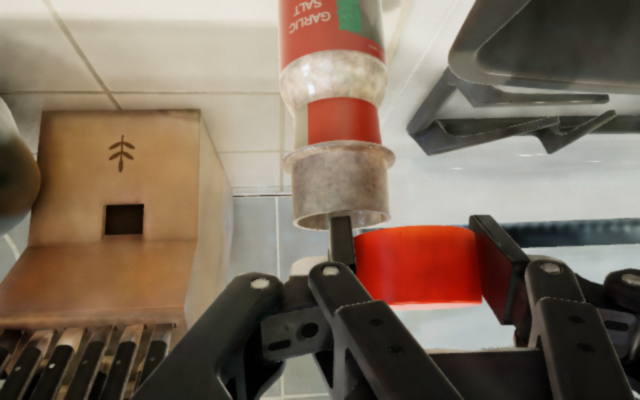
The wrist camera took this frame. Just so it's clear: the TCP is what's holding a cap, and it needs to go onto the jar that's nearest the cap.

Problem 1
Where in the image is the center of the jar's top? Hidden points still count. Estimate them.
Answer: [342, 221]
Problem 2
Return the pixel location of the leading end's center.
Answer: [410, 238]
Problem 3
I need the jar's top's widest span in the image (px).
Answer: 99 px
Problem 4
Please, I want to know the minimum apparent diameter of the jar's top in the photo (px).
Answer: 20 px
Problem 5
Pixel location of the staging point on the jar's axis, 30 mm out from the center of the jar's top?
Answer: [346, 301]
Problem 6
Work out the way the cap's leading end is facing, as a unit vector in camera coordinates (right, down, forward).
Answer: [-0.03, -0.96, 0.27]
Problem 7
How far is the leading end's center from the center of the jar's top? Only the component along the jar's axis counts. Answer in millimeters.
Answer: 10 mm
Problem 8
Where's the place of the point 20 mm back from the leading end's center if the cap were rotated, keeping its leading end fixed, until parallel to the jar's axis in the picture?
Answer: [416, 296]
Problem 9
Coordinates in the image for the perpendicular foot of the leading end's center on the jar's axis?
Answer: [343, 247]
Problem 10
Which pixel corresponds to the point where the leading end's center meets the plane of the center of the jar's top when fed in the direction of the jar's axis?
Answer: [408, 210]
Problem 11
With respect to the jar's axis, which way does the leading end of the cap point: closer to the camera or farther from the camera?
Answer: Farther
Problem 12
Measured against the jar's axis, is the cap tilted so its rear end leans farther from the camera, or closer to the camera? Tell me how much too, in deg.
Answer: Closer, 2 degrees
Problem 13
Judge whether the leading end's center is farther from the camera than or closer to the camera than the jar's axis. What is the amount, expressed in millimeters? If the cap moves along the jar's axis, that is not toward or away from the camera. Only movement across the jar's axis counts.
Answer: Closer, 11 mm
